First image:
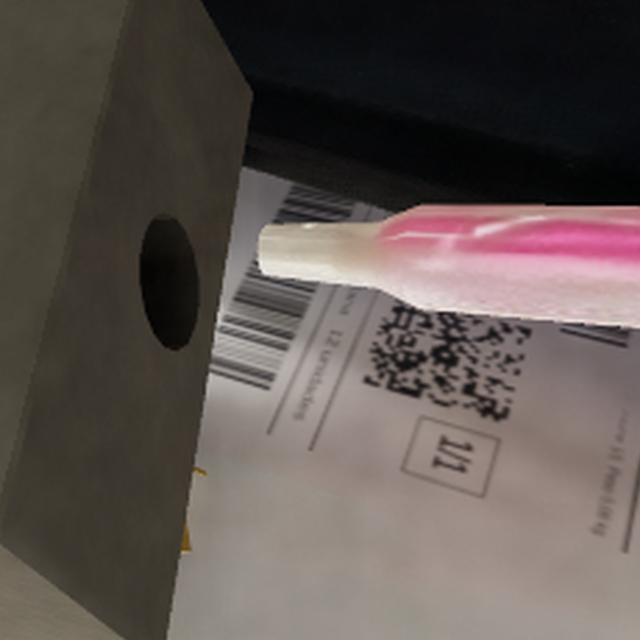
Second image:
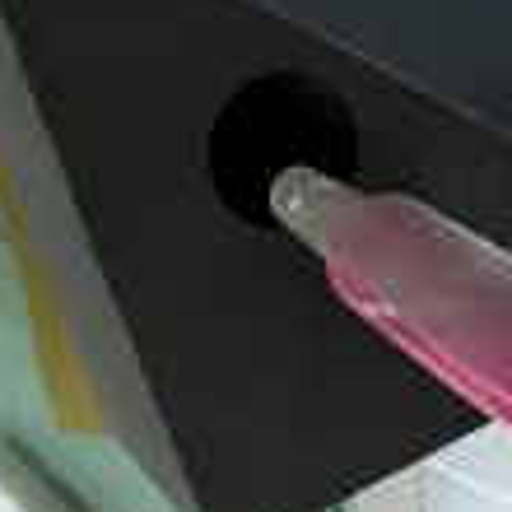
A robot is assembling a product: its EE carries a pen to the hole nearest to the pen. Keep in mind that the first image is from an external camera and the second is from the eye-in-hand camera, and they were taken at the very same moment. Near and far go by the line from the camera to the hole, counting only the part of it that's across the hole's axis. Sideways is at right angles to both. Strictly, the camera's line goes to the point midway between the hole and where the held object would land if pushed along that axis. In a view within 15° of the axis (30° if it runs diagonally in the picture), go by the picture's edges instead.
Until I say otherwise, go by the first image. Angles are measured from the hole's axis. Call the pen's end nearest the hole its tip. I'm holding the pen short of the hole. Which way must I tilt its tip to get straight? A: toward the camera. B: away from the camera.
A
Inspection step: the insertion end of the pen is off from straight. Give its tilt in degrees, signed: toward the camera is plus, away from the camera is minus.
-2°
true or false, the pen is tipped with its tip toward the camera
false
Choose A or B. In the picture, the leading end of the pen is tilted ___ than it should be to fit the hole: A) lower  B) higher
B
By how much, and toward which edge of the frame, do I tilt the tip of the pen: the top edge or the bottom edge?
7° toward the bottom edge
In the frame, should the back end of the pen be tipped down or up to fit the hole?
up
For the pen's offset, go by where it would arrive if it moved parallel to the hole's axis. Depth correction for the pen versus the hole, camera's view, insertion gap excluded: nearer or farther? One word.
farther
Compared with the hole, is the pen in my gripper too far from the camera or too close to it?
It's too close to the camera.
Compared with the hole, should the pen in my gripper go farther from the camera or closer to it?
It should go farther from the camera.
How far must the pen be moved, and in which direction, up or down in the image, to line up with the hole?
3 mm down
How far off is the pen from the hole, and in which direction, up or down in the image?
3 mm up
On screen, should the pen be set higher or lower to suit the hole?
lower
